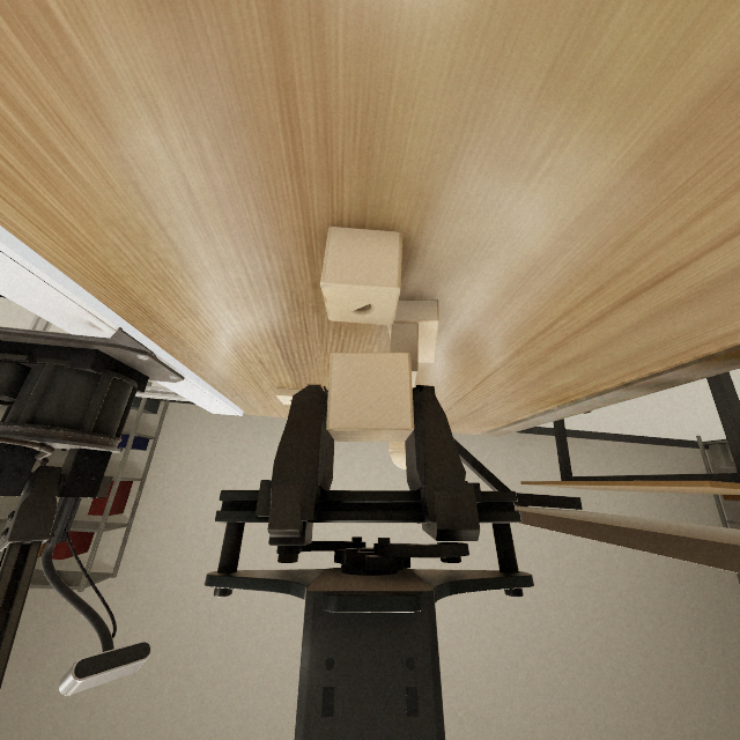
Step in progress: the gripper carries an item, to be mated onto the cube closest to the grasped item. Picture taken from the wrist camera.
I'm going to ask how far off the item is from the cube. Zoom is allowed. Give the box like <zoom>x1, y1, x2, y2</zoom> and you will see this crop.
<zoom>240, 260, 490, 510</zoom>
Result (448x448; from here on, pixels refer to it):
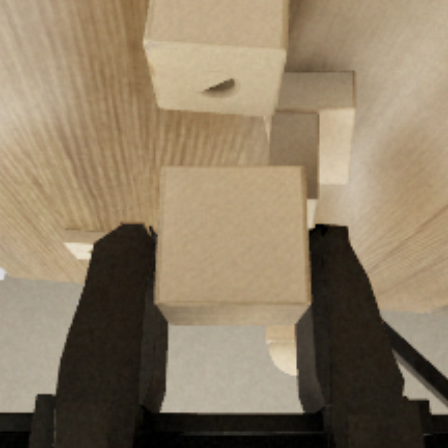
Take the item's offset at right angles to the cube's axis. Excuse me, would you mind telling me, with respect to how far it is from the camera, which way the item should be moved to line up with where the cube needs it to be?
Nearer the camera
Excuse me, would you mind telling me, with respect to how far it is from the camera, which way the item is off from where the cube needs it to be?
Too far from the camera
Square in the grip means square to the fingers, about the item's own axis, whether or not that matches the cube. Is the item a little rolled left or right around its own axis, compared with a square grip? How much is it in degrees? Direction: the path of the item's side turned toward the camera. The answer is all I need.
1 deg left
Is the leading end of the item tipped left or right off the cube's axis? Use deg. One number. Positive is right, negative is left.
-4
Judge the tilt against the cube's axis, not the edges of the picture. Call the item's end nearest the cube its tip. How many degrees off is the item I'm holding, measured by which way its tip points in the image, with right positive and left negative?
-4°
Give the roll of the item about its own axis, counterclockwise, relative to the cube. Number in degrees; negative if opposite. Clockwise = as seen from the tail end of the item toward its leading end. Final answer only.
1
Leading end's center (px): x=233, y=190
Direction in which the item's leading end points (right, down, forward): [0.00, -0.94, 0.35]
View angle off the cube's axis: 58 deg
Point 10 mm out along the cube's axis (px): x=211, y=122
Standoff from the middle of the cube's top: 24 mm
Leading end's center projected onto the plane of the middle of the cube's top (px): x=239, y=102
